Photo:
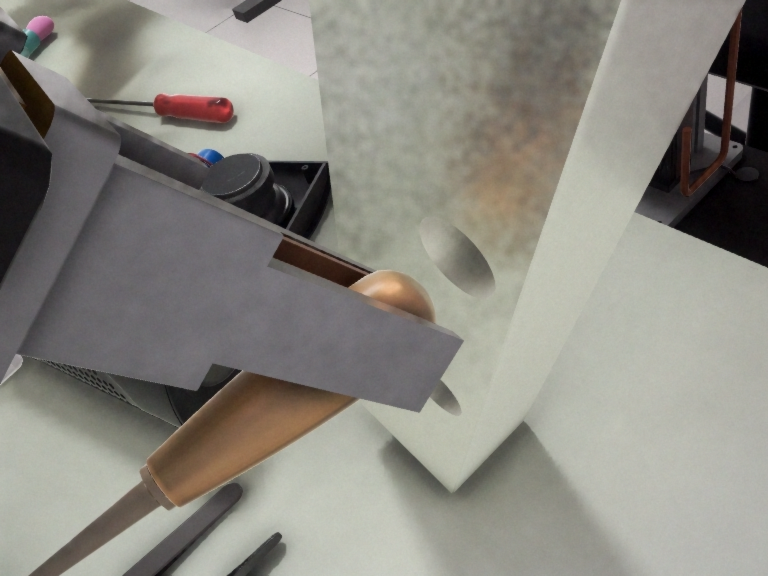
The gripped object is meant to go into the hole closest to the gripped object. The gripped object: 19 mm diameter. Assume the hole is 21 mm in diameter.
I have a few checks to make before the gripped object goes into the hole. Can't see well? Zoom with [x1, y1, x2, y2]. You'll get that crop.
[80, 106, 550, 576]
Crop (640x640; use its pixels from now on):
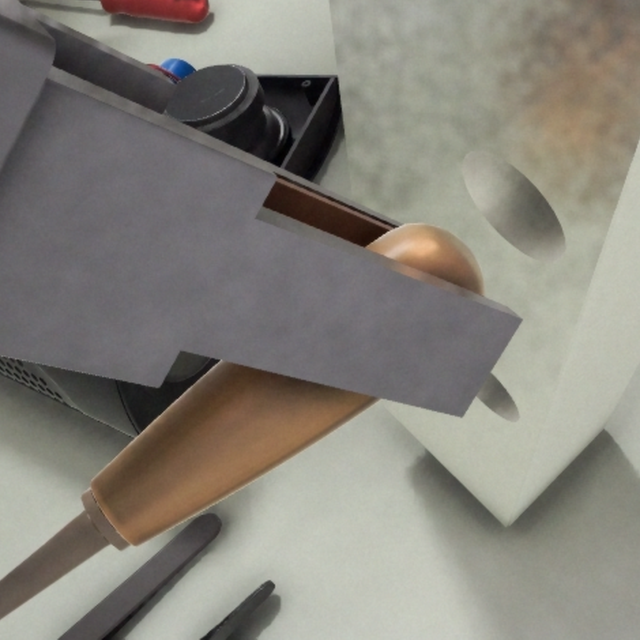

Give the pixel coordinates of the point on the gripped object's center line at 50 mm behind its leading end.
(182, 466)

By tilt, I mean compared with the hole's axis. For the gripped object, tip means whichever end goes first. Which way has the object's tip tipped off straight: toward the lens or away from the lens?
Toward the lens, by 6°.

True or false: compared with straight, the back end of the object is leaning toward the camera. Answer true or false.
false

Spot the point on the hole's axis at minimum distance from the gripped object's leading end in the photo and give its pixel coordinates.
(466, 248)

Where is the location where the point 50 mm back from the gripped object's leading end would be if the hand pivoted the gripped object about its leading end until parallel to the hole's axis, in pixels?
(200, 491)

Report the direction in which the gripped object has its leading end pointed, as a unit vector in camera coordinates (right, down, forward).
[0.79, -0.58, 0.22]

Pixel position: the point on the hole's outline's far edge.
(491, 226)

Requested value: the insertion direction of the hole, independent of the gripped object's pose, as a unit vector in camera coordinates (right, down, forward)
[0.72, -0.62, 0.32]

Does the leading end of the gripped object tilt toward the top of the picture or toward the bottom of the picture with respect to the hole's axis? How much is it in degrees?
down, 5°

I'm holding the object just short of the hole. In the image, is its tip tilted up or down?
Down

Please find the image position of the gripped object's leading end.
(469, 251)

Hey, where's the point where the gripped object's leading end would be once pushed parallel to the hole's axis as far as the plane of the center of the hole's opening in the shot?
(515, 210)

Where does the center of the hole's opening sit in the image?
(512, 207)
